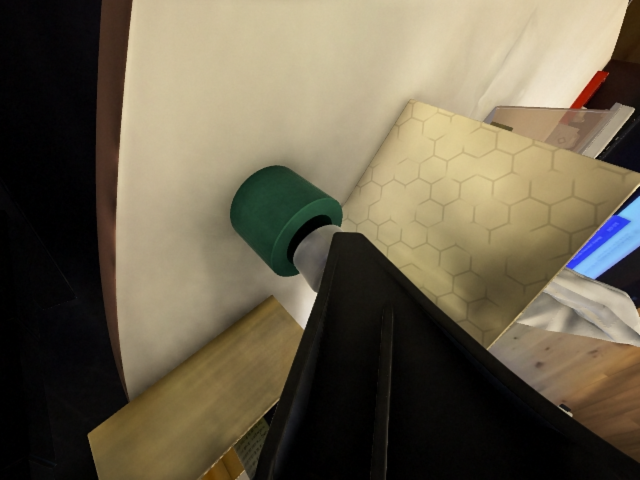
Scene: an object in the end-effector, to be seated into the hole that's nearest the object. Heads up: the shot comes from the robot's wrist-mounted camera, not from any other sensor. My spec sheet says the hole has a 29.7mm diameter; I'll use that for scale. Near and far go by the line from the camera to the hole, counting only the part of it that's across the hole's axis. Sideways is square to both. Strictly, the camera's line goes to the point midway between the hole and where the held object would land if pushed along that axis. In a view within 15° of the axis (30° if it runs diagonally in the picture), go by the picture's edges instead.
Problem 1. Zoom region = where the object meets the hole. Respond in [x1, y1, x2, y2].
[260, 190, 360, 290]
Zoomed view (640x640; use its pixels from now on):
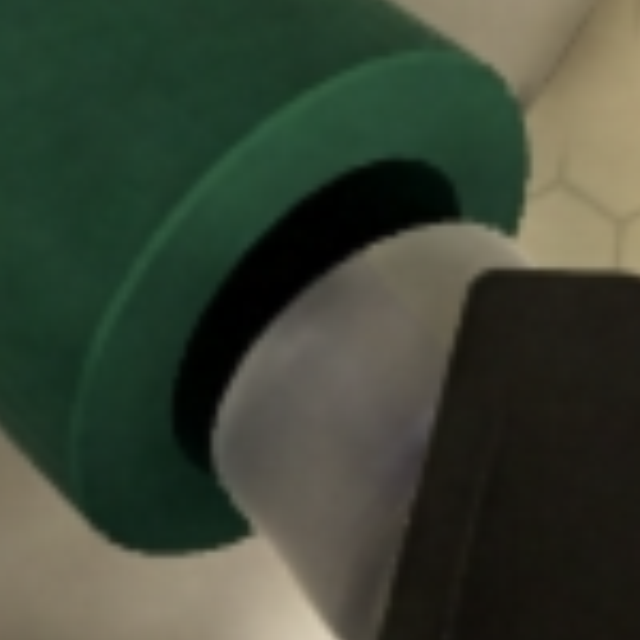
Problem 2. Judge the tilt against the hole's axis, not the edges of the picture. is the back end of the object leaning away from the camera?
no
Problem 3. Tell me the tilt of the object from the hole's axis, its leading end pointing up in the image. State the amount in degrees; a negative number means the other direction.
8
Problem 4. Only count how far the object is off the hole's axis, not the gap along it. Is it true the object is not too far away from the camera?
No
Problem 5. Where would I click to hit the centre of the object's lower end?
(373, 369)
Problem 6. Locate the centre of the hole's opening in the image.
(324, 323)
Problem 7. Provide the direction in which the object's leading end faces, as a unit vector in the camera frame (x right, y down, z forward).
[-0.56, -0.63, 0.54]
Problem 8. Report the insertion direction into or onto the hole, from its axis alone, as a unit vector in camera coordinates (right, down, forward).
[-0.68, -0.56, 0.47]
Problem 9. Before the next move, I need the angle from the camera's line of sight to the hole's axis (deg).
60
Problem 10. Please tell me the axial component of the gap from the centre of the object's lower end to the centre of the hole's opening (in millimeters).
4.9
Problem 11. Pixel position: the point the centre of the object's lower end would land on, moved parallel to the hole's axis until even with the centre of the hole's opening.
(331, 334)
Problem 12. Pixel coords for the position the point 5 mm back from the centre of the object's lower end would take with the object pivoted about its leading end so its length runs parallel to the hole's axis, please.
(418, 407)
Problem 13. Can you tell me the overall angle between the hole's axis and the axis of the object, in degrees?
9
